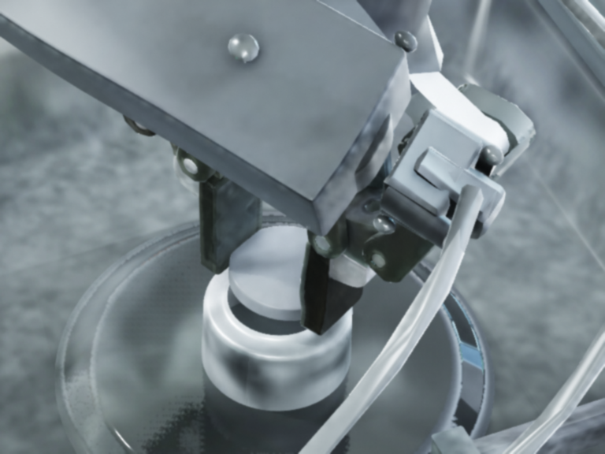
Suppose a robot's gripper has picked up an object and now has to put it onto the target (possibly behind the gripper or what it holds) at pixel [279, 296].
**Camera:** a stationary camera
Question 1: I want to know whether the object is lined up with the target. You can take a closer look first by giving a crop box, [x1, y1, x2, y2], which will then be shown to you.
[180, 180, 400, 400]
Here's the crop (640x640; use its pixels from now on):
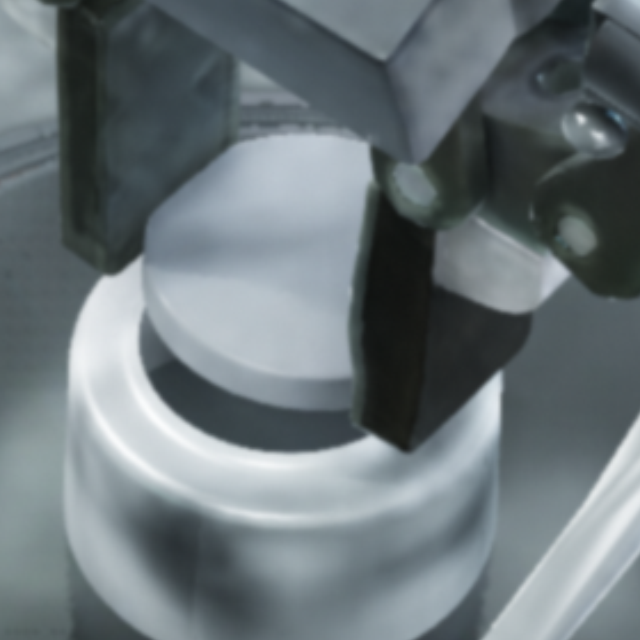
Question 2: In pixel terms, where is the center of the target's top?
(288, 340)
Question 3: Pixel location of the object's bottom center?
(309, 289)
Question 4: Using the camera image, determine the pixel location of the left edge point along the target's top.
(130, 331)
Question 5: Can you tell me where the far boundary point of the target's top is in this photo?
(295, 225)
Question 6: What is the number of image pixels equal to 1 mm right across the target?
9.7
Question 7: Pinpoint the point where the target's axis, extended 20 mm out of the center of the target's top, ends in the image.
(296, 206)
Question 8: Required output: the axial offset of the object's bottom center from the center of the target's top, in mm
5.3 mm
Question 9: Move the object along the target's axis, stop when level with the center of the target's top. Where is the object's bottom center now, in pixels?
(307, 324)
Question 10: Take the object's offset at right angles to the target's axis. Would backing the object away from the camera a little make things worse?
Yes
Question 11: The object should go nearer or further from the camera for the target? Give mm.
Nearer, 2.4 mm.
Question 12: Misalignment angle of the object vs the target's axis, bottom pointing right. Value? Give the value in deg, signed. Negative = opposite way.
-2
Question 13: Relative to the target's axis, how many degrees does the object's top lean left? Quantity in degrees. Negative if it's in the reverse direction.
-2
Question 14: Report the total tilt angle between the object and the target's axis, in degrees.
2°
